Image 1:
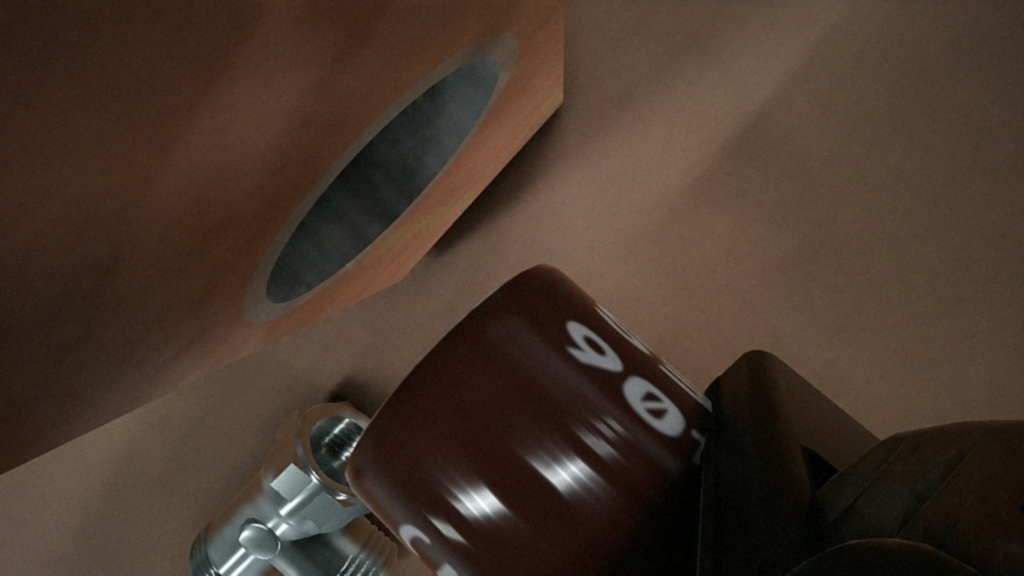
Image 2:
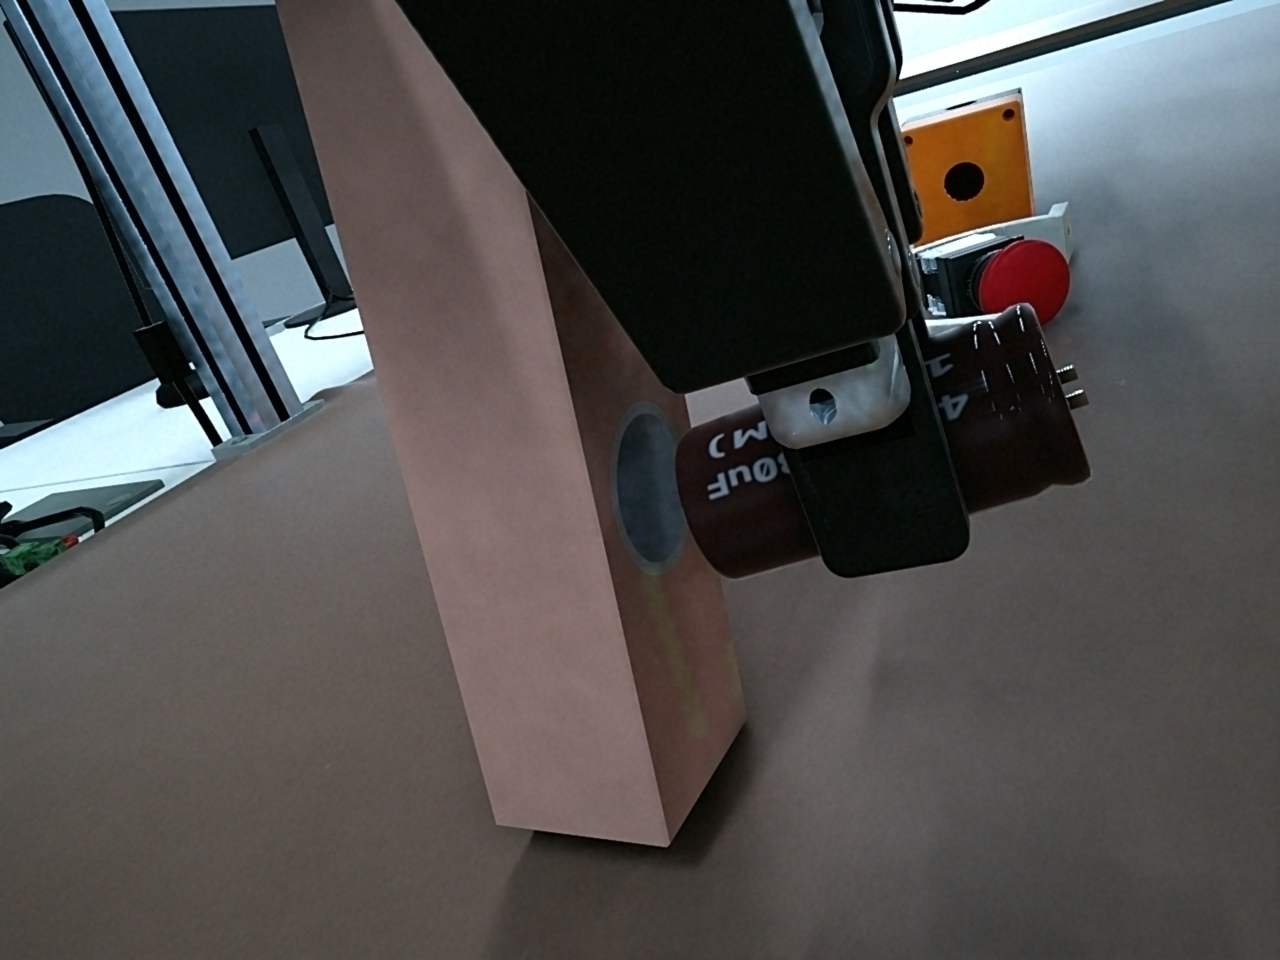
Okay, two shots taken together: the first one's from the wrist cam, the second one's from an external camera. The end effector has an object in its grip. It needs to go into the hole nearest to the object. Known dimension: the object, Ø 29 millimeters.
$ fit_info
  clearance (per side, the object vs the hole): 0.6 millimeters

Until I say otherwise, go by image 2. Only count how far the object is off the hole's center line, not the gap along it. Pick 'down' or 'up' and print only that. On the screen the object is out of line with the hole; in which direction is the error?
down

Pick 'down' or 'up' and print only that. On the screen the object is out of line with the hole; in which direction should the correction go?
up

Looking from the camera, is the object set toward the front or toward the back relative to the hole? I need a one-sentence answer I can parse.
It is set toward the front.

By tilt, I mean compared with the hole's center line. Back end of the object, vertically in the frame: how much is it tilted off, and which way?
13°, up

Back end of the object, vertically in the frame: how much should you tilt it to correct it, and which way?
13°, down
